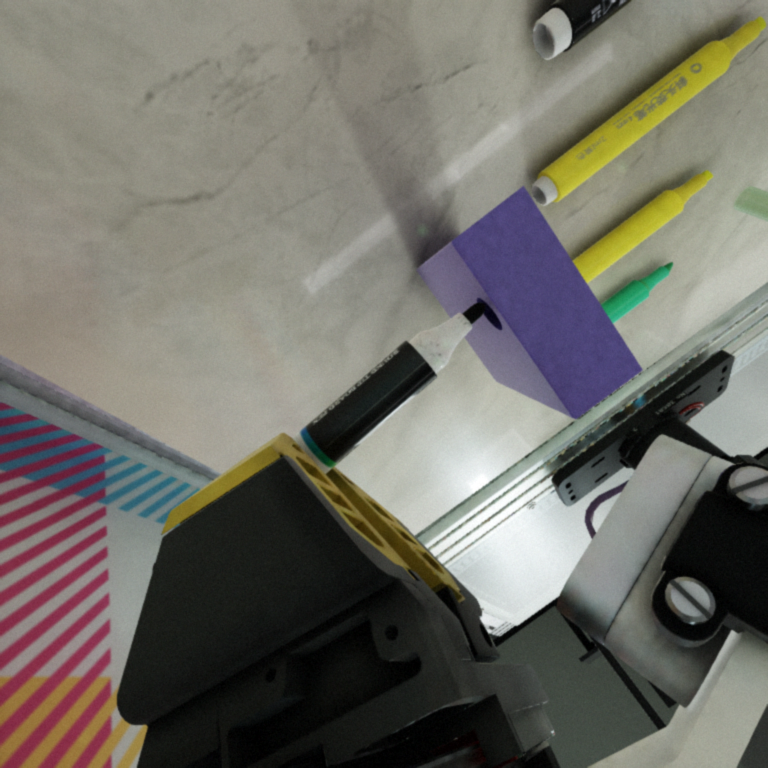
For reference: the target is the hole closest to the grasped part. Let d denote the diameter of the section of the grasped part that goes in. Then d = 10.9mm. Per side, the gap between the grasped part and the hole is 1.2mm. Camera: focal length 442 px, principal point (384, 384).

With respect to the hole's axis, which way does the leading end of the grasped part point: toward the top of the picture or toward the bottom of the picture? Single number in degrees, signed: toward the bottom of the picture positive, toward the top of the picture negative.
-4
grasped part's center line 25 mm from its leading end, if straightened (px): (420, 352)

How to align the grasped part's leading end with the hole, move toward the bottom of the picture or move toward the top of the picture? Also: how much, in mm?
down, 4 mm
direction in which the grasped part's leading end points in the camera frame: [0.76, -0.65, -0.03]
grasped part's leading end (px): (484, 304)
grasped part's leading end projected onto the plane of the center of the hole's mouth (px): (486, 302)

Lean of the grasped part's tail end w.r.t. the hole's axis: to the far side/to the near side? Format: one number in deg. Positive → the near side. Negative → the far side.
1

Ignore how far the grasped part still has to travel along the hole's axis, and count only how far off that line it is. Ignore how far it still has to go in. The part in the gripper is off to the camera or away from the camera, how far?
To the camera, 7 mm.

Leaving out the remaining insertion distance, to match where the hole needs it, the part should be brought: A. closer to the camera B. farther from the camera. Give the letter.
B
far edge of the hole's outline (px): (485, 316)
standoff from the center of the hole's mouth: 1 mm
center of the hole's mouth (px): (489, 314)
